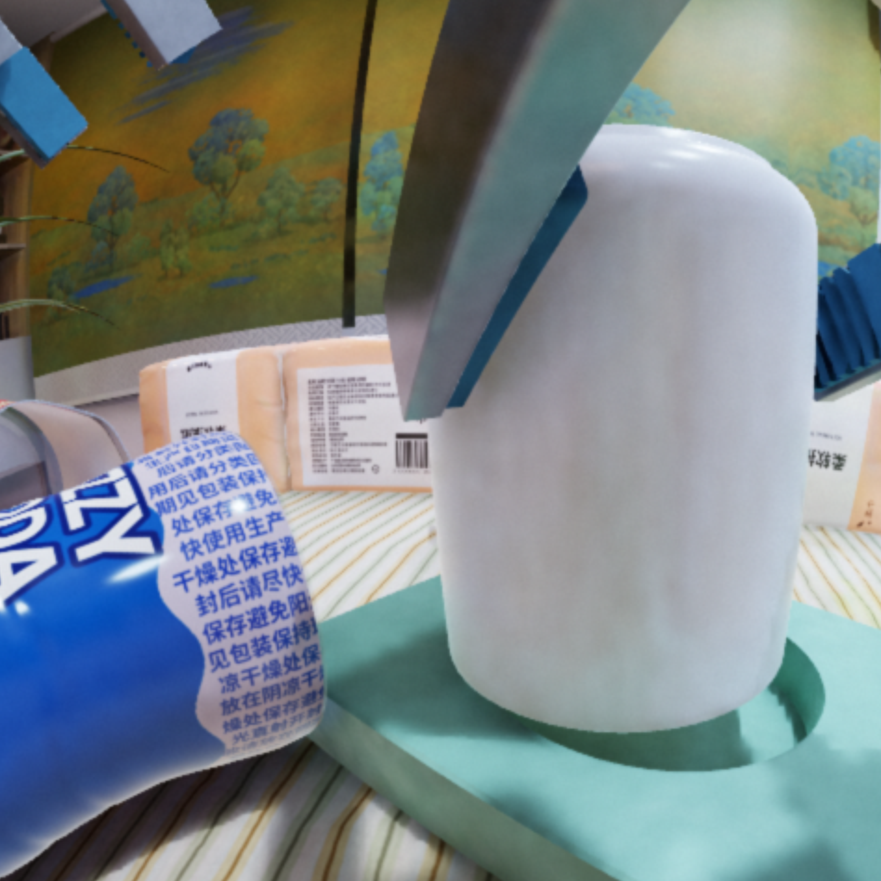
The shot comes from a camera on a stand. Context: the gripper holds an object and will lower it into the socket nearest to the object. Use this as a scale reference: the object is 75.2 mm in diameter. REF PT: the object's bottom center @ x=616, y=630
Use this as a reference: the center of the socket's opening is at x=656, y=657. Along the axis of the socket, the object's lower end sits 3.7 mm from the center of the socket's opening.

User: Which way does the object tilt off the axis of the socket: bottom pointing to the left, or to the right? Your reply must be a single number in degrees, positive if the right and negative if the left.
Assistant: 4
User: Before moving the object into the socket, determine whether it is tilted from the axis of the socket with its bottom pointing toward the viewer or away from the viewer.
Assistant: away
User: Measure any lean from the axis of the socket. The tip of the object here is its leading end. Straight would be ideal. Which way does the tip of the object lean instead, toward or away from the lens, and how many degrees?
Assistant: Away from the lens, 2°
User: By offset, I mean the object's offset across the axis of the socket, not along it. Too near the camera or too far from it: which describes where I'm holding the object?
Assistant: Too far from it.
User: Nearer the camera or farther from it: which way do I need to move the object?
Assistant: Nearer the camera.
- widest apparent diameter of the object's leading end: 332 px
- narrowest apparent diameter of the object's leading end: 168 px
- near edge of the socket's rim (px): x=647, y=769
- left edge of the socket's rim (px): x=487, y=635
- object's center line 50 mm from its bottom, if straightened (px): x=638, y=406
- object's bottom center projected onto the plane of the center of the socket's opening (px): x=615, y=645
